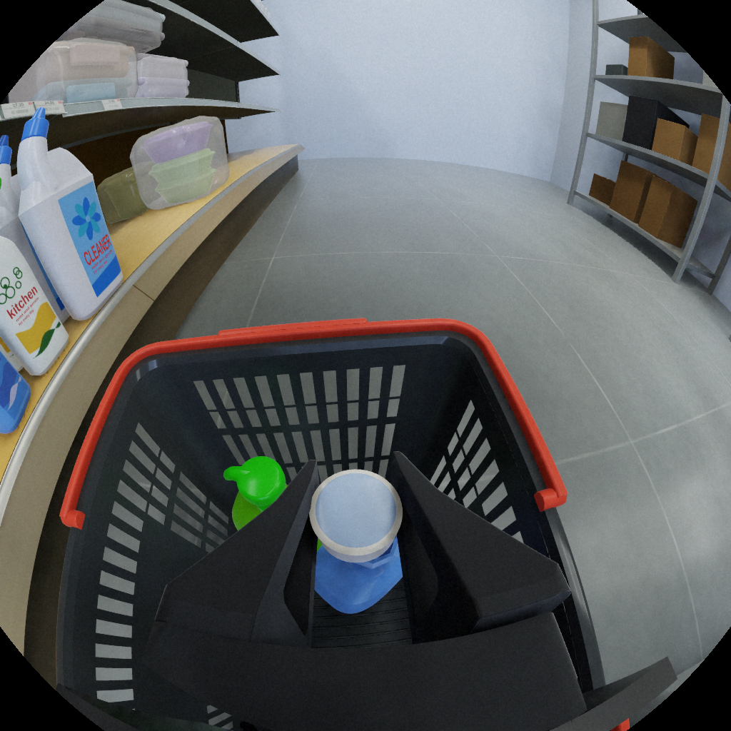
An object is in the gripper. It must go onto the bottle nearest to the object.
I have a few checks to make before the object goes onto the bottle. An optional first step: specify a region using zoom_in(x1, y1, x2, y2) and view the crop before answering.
zoom_in(280, 450, 440, 610)
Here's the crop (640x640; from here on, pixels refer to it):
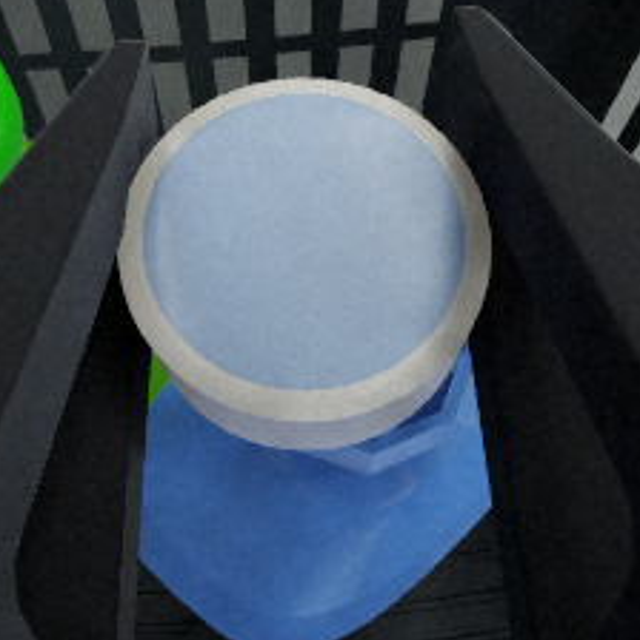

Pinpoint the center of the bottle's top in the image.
[369, 348]

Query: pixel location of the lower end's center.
[307, 301]

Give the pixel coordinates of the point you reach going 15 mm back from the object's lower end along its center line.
[305, 259]

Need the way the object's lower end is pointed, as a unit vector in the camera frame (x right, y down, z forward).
[-0.01, 0.69, 0.72]

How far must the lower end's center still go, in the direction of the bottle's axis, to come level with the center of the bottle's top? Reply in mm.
Unclear from nearly end-on: about 9 to 24 mm. A look from the side would settle it.

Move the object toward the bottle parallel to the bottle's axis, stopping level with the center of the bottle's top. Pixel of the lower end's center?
[310, 350]

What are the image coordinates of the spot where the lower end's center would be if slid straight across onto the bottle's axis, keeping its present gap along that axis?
[374, 298]

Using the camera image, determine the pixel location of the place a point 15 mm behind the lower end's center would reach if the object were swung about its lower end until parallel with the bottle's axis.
[304, 254]

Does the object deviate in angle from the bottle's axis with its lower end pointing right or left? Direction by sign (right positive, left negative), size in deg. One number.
0

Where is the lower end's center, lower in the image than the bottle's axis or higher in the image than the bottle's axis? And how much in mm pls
0.3 mm lower

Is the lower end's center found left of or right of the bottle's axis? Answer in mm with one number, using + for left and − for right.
6.3

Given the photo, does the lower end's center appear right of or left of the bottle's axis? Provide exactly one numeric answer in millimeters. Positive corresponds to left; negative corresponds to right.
6.3

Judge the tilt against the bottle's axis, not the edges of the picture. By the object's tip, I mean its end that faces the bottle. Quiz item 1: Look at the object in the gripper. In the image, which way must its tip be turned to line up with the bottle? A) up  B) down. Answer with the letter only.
B

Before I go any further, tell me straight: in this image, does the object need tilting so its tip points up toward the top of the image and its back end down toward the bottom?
No
